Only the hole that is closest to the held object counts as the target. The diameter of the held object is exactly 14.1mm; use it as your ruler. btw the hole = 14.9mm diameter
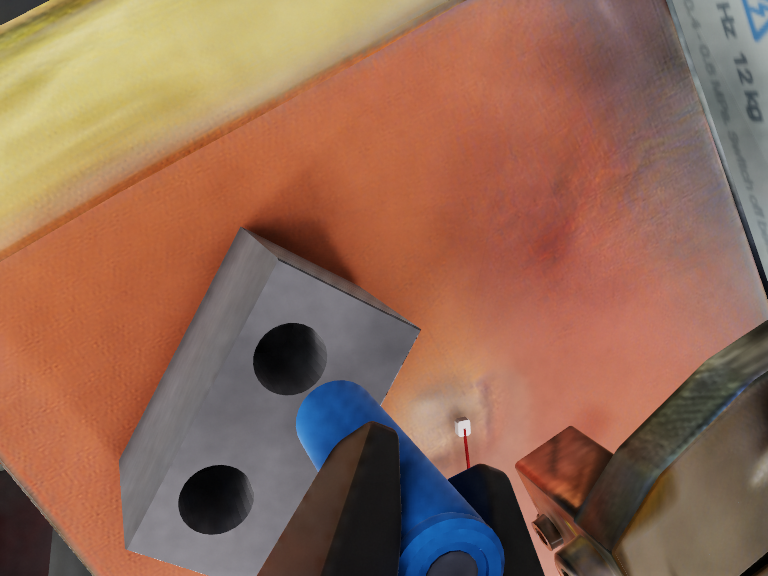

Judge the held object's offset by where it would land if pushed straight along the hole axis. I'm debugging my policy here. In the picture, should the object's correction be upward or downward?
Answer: Upward
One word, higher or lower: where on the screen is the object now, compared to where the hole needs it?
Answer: lower
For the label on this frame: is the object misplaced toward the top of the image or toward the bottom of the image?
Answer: Bottom
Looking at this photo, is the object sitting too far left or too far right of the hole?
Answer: It's sitting too far right.
